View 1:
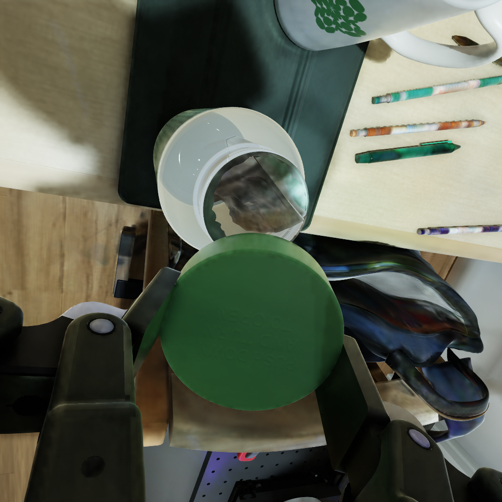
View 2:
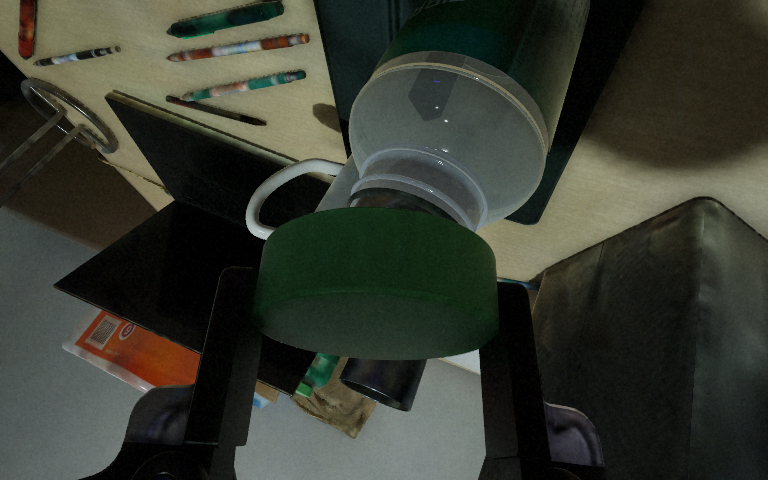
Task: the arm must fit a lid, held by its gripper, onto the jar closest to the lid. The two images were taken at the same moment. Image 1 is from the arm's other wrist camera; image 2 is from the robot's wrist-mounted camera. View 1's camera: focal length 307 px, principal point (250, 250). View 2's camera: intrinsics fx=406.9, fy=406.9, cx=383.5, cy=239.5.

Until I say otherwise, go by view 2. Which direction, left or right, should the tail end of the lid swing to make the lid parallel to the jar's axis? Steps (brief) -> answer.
Leading end at (379, 267)
10 mm back along its center line: (377, 302)
If it were straight, that would be at (364, 300)
The difference has a component of 13.0 px right
At about 3.91 px/mm, that's 13.0 / 3.91 = 3.3 mm
Its tail end leans asin(3.3 / 10) = 19° that way, so its leading end points left
Answer: left

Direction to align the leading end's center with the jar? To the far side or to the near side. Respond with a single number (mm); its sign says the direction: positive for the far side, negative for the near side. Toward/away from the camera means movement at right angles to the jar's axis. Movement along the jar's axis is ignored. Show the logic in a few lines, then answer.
View 2: leading end at (379, 267), jar at (404, 233)
View 1: leading end at (252, 310), jar at (259, 209)
Let g be the gap along the axis, d the offset away from view 2's camera, and s the offset to the right in view 2
s ≈ -3.0 mm
In view 2 it looks 11.1 mm out along the axis: 0.88 g + 0.47 d + 0.01 s = 11.1
In view 1 it looks 30.4 mm across the axis (down is positive): -0.97 d + 0.24 s = 30.4
Solving: g = 29.8 mm, d = -32.1 mm
Answer: 32.1

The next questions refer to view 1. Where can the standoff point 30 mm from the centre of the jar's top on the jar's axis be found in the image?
(287, 233)

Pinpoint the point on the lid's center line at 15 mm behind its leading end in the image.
(251, 332)

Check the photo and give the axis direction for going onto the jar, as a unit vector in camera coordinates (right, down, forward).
[-0.30, -0.39, 0.87]

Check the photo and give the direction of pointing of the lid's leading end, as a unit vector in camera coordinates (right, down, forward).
[0.02, -0.30, 0.95]

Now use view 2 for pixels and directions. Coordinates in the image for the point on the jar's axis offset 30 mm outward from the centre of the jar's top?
(373, 304)

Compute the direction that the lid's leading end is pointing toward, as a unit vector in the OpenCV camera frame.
[0.05, -0.88, 0.47]

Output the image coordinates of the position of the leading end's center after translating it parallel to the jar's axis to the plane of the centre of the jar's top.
(417, 183)

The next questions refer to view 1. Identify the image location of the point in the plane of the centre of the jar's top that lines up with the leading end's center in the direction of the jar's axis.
(232, 274)
